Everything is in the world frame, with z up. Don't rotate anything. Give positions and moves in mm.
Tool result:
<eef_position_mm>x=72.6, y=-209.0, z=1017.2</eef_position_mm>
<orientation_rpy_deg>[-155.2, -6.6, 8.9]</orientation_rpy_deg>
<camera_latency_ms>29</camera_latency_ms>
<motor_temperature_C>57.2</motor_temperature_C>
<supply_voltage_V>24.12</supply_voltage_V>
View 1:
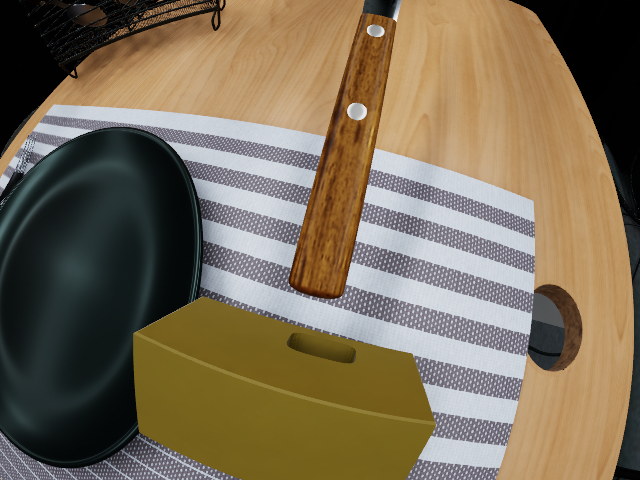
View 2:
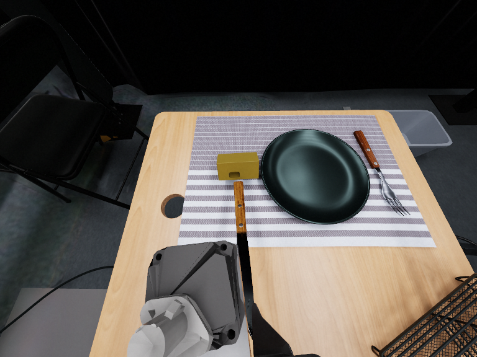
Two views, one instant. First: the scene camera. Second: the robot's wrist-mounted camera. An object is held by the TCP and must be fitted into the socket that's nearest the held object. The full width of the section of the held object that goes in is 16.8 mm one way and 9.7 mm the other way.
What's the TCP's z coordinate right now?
1017.2
